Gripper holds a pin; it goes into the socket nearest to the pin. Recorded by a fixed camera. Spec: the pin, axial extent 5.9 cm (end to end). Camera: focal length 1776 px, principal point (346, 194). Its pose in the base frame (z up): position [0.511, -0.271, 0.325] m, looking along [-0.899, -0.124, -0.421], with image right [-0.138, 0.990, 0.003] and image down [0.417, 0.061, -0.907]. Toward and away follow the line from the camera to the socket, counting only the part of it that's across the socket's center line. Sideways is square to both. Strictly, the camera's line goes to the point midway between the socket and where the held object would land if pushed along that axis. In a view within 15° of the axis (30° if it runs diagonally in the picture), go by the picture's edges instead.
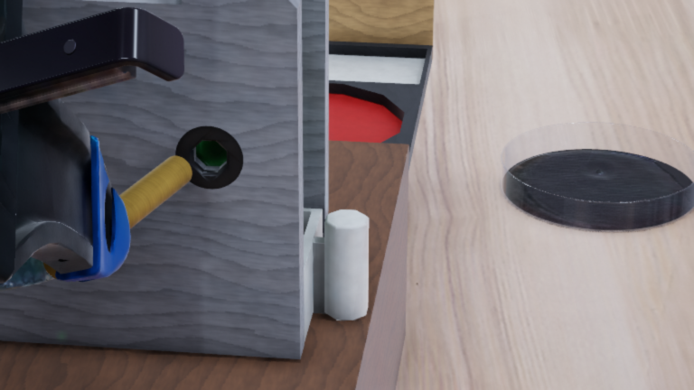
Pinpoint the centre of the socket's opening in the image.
(209, 157)

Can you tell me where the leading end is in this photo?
(179, 169)

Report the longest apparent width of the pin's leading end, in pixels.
32

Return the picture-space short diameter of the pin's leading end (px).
25

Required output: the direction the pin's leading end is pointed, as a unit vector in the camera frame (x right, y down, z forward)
[0.38, -0.37, 0.84]

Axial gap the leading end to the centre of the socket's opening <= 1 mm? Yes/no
no

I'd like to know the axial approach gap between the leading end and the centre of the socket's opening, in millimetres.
14.7

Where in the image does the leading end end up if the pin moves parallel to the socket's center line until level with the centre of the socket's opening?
(191, 146)

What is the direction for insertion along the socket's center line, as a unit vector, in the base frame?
[-1.00, 0.00, 0.01]

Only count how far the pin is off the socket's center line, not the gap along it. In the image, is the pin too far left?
Yes

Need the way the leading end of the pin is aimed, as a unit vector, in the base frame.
[-0.97, 0.25, -0.01]

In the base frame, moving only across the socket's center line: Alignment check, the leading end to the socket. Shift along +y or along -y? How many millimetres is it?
4.7 mm +y

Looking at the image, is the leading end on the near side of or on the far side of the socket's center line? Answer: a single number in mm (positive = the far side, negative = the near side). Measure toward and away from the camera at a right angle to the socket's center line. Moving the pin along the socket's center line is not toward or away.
-0.4

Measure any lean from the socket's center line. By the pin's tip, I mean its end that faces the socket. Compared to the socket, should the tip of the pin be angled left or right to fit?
Left.

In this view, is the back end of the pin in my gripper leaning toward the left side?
Yes

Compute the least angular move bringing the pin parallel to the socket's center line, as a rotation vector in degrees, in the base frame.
[0, 1, 15]
